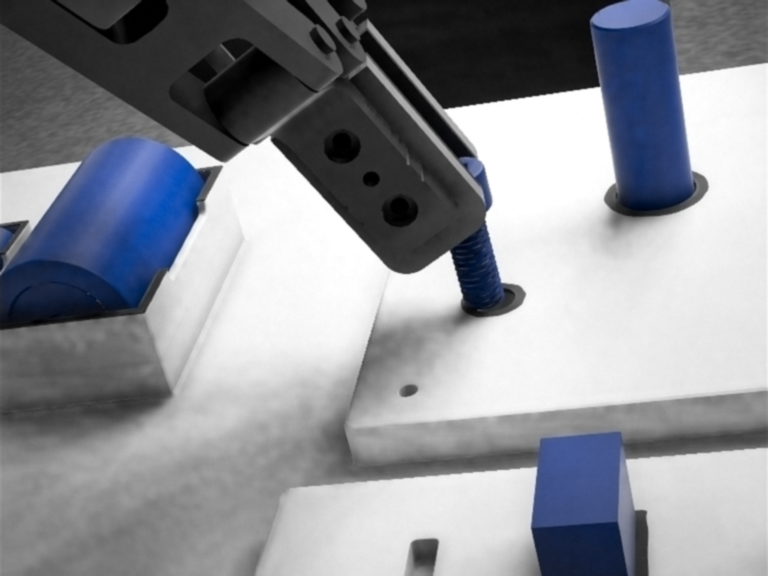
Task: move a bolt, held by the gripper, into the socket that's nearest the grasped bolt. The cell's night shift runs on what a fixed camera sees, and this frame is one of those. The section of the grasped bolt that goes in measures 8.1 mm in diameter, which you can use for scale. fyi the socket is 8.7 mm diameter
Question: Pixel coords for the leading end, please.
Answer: (484, 299)
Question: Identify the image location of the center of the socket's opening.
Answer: (493, 299)
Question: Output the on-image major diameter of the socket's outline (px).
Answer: 45 px
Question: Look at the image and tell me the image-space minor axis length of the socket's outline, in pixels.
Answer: 22 px
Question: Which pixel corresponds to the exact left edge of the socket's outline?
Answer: (471, 304)
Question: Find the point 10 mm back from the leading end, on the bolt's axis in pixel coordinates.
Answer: (473, 256)
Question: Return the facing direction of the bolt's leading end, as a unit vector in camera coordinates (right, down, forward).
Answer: [0.26, 0.85, 0.46]
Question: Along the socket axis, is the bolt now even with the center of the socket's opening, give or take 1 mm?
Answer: Yes
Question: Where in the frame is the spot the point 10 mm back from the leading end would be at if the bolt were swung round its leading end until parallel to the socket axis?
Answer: (475, 256)
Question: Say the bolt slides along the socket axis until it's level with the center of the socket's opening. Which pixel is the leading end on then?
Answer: (485, 301)
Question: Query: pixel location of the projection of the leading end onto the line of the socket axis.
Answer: (492, 297)
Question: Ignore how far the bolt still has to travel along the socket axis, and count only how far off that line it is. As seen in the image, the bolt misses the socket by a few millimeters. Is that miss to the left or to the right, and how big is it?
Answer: To the left, 1.6 mm
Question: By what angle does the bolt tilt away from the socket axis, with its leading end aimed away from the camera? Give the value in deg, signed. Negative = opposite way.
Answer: -1
